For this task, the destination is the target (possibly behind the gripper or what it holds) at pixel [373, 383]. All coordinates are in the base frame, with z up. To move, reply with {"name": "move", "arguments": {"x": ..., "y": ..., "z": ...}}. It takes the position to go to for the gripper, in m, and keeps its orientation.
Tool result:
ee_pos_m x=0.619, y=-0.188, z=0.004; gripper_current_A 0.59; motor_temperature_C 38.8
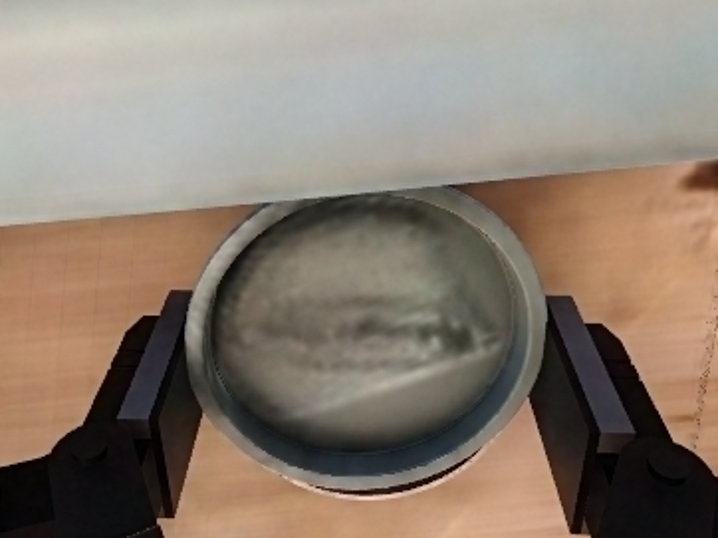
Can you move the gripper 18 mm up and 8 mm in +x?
{"name": "move", "arguments": {"x": 0.627, "y": -0.188, "z": 0.022}}
